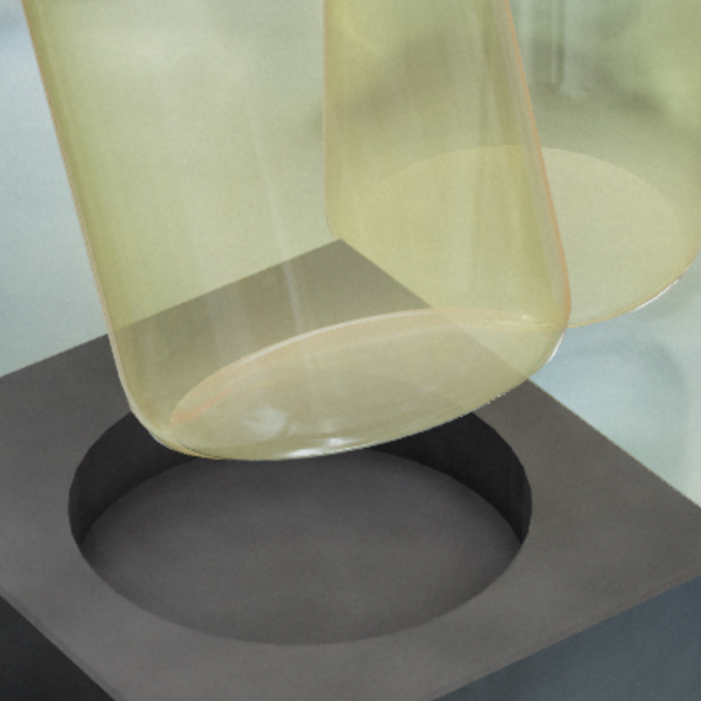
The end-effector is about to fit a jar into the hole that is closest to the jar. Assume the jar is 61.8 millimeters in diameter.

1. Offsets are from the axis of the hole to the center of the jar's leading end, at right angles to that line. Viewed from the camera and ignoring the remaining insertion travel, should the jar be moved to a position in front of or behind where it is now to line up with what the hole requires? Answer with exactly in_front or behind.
in_front
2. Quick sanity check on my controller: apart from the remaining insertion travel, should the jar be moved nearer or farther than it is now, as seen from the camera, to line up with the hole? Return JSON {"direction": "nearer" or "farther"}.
{"direction": "nearer"}
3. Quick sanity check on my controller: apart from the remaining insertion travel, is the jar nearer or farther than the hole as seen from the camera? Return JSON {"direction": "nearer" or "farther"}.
{"direction": "farther"}
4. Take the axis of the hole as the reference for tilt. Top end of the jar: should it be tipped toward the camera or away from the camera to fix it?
toward
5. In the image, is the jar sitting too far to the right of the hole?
Yes
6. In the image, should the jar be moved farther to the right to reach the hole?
No
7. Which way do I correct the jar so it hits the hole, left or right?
left
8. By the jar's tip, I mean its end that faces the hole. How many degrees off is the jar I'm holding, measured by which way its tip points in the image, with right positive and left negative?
13°
